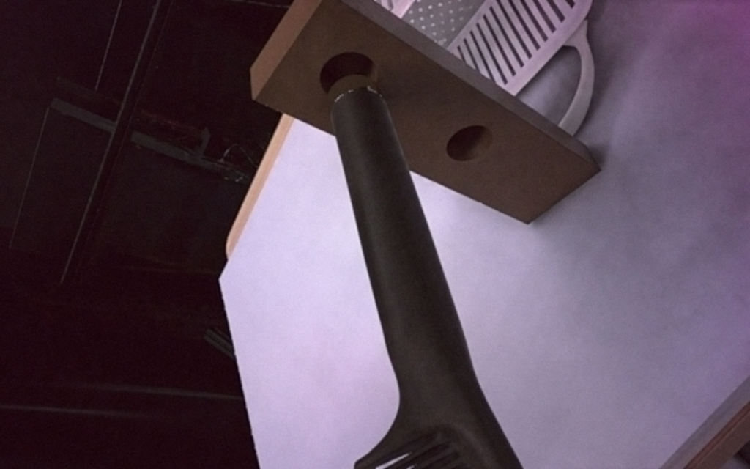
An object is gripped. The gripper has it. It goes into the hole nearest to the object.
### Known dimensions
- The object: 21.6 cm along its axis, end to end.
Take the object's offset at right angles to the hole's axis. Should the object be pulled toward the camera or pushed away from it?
pulled
